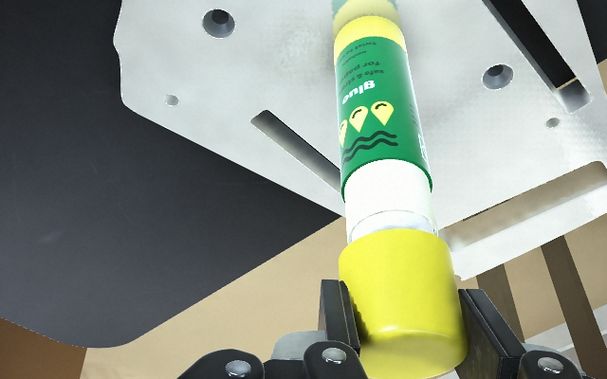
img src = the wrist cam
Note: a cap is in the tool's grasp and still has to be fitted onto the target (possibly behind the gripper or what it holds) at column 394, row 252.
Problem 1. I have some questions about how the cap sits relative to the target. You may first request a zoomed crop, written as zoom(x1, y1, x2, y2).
zoom(310, 109, 580, 379)
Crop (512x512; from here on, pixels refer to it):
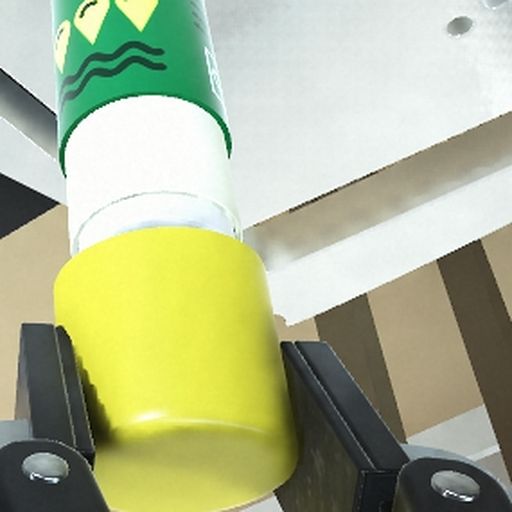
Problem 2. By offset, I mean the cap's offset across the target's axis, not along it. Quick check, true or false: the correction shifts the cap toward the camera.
False
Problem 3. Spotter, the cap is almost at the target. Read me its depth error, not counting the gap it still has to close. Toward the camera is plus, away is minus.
+5 mm
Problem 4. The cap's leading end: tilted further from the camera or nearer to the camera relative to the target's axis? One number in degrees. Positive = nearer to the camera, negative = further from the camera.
5
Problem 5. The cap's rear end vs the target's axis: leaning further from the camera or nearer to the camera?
further
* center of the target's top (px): (159, 271)
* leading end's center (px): (158, 286)
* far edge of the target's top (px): (164, 318)
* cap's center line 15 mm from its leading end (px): (170, 377)
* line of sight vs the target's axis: 52°
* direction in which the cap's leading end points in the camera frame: [-0.01, -0.78, 0.63]
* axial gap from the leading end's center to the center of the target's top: 0.7 cm
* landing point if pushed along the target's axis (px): (154, 249)
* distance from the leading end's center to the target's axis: 0.5 cm
